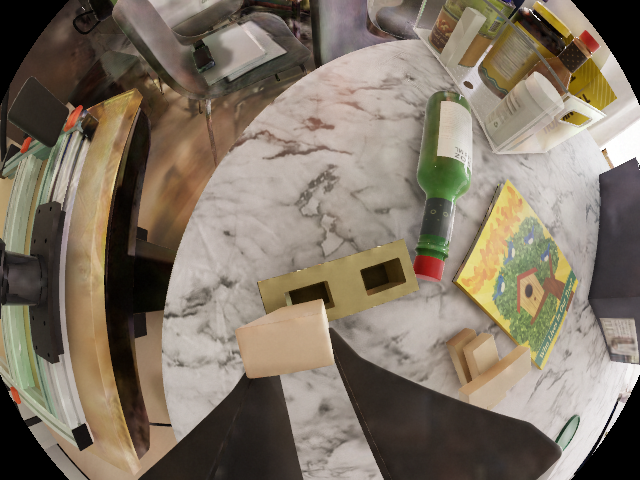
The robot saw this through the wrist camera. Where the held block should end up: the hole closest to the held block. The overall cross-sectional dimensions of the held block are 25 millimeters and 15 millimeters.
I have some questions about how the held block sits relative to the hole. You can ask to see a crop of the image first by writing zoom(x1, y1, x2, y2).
zoom(230, 240, 370, 380)
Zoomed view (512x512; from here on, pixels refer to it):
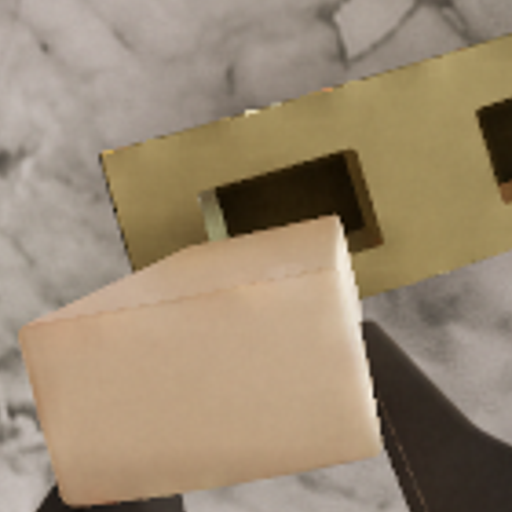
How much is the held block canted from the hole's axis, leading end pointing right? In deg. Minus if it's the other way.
3.4
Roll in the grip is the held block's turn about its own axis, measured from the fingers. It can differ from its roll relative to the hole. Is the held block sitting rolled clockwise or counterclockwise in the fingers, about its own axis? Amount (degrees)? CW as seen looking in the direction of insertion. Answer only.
clockwise, 6.2°
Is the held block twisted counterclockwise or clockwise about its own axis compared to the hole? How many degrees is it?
clockwise, 3.4°
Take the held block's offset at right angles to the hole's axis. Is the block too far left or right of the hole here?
left
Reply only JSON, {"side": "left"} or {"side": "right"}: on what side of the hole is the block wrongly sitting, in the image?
{"side": "left"}
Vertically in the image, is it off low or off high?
Low
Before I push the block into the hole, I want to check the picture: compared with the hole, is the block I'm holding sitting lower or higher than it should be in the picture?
lower
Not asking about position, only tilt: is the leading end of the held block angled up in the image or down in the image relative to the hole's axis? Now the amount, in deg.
down, 1.1°
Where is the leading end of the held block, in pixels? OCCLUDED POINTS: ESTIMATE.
[271, 277]
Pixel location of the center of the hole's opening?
[290, 219]
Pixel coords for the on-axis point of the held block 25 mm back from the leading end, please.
[256, 300]
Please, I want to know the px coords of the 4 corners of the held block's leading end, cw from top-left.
[184, 247], [338, 213], [360, 305], [205, 338]
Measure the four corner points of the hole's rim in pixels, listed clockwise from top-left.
[195, 192], [355, 146], [385, 244], [225, 291]
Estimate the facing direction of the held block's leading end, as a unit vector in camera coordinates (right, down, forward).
[0.01, 0.19, 0.98]
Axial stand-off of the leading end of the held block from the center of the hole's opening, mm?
Hard to tell from nearly end-on: about 0 to 13 mm. A side view would help.
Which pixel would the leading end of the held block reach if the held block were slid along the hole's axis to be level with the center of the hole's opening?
[271, 274]
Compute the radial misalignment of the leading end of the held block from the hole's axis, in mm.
9.4 mm
